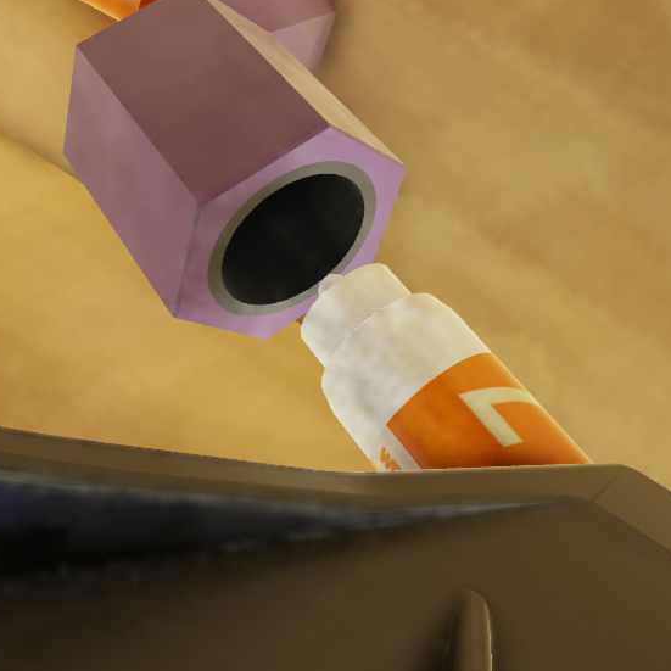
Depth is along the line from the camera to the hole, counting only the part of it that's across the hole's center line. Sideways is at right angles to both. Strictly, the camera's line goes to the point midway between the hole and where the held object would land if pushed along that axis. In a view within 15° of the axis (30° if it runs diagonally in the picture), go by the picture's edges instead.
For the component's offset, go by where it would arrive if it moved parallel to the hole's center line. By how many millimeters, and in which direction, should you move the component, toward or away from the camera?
4.7 mm away from the camera
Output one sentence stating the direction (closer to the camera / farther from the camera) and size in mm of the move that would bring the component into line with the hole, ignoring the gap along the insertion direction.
Move it 4.7 mm farther from the camera.
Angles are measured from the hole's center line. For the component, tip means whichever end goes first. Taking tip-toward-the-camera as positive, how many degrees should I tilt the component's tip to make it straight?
-7 degrees
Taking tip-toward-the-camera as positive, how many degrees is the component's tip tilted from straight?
7 degrees
